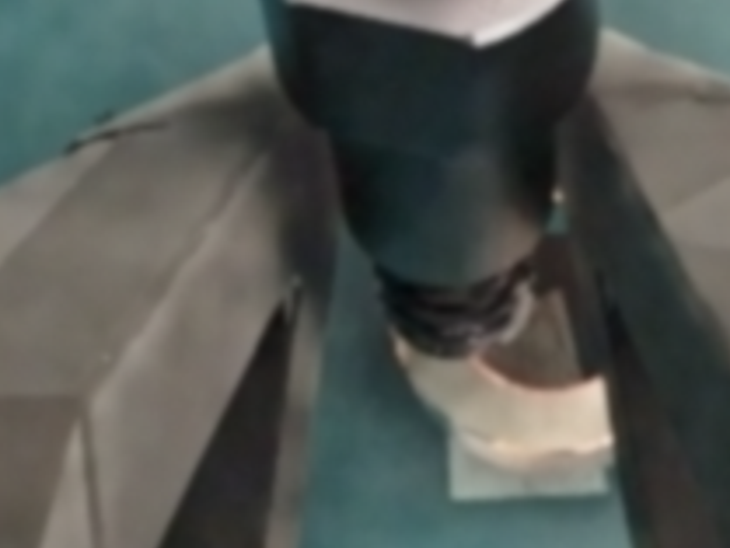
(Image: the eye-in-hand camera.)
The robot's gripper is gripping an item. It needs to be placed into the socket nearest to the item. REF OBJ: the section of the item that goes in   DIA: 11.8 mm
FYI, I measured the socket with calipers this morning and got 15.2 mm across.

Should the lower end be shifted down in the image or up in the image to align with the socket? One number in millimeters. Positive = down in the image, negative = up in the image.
-1
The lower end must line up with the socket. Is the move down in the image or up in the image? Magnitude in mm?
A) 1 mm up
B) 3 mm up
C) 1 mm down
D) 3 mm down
A
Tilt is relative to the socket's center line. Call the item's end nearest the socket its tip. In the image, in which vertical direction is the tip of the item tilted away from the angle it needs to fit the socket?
Down
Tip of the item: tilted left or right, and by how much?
Left by 2°
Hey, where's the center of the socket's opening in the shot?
(549, 293)
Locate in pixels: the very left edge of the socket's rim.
(450, 294)
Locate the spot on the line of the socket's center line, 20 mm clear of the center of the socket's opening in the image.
(539, 222)
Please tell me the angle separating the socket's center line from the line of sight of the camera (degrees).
14
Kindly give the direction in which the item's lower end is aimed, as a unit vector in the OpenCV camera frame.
[0.00, 0.42, 0.91]
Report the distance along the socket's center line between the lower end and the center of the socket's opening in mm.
Can't tell exactly when looking along the axis: roughly 0 to 6 mm. A side view would help.
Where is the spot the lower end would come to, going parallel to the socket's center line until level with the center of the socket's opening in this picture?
(461, 308)
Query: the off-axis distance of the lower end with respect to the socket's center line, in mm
7
